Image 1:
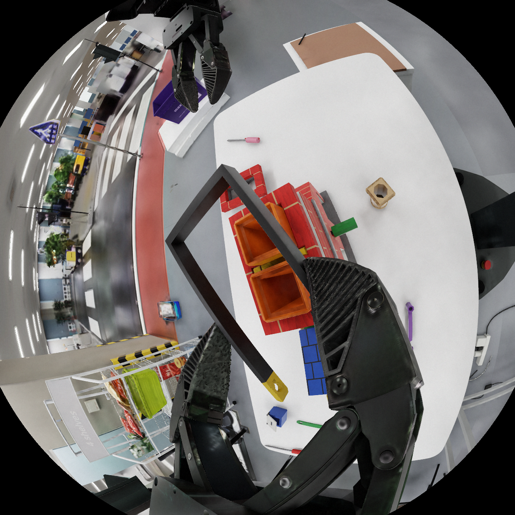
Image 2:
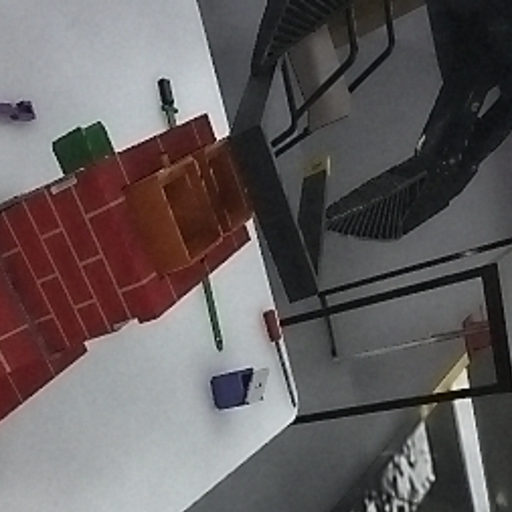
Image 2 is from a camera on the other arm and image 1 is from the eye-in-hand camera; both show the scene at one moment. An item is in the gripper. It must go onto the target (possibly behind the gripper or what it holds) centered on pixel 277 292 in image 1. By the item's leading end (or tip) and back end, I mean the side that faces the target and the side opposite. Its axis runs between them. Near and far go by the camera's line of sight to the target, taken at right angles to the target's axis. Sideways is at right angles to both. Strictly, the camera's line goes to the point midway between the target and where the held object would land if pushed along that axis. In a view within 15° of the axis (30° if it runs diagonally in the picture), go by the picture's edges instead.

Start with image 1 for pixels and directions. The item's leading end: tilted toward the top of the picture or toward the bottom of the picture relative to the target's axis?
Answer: up
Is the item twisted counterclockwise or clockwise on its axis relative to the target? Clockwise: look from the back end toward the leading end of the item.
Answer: counterclockwise
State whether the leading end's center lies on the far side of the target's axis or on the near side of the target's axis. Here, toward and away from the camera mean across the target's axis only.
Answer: near side
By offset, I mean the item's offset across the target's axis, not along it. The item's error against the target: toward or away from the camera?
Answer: Toward
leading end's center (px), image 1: (263, 297)
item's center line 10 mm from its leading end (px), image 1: (256, 302)
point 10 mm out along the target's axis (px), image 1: (271, 295)
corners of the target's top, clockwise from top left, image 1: (247, 275), (293, 256), (311, 312), (263, 324)
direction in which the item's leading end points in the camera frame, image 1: [0.46, -0.19, 0.87]
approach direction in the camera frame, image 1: [0.52, 0.00, 0.86]
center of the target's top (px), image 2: (233, 182)
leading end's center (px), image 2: (275, 157)
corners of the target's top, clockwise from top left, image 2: (201, 148), (235, 131), (261, 211), (232, 234)
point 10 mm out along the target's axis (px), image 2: (250, 174)
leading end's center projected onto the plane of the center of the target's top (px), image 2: (231, 177)
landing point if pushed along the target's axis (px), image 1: (280, 291)
